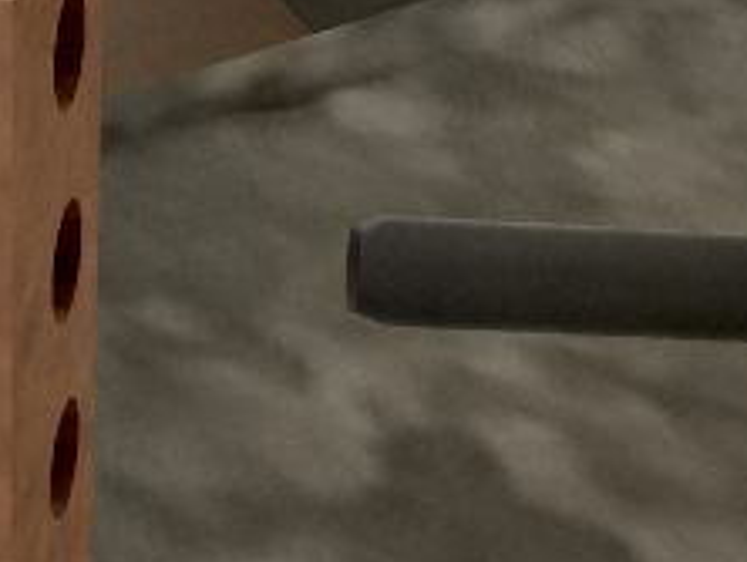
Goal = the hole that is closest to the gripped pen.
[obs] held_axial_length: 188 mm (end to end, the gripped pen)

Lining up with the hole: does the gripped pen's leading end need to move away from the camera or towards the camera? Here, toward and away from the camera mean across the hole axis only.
away

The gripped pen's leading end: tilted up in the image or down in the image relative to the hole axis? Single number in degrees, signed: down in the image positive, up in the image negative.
4

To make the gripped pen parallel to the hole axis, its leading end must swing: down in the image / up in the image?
up

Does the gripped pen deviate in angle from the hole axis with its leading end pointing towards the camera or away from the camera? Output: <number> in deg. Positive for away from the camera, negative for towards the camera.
-14
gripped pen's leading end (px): (352, 269)
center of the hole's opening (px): (67, 260)
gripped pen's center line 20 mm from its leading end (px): (645, 284)
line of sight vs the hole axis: 78°
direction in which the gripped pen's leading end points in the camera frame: [-1.00, -0.05, -0.05]

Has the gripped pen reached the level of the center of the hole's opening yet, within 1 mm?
no
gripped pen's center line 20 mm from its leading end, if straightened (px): (657, 305)
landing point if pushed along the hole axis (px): (64, 236)
